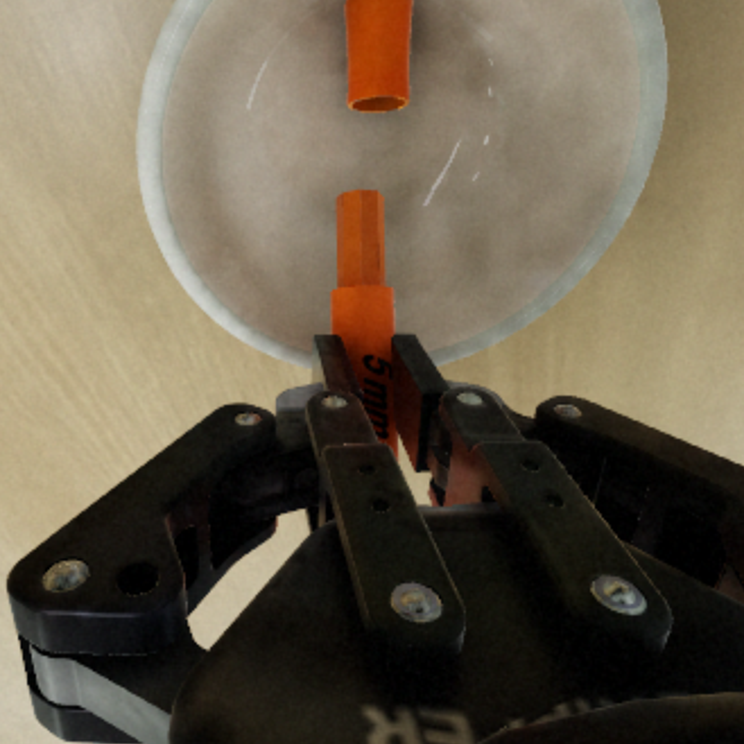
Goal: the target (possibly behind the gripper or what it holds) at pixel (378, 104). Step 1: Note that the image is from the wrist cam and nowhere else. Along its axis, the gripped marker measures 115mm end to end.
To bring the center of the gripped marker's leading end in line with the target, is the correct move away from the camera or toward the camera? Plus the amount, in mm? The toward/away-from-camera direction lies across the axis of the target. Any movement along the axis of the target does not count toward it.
Hard to tell from this view: probably between 6.0 mm toward and 5.0 mm away. I'd look again from closer, or from another side.

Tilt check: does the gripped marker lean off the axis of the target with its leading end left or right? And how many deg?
Left, 1°

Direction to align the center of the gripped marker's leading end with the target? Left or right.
Right

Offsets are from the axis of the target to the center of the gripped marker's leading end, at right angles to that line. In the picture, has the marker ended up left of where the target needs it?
Yes

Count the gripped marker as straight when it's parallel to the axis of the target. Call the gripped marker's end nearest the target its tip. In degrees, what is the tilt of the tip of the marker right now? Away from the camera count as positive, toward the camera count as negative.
+11°
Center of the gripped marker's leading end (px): (359, 197)
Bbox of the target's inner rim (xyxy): [352, 97, 405, 111]
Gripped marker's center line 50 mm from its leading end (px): (363, 372)
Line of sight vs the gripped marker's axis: 72°
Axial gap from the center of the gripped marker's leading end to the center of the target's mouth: 25.7 mm
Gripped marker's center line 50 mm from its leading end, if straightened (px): (359, 369)
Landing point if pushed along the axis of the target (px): (359, 103)
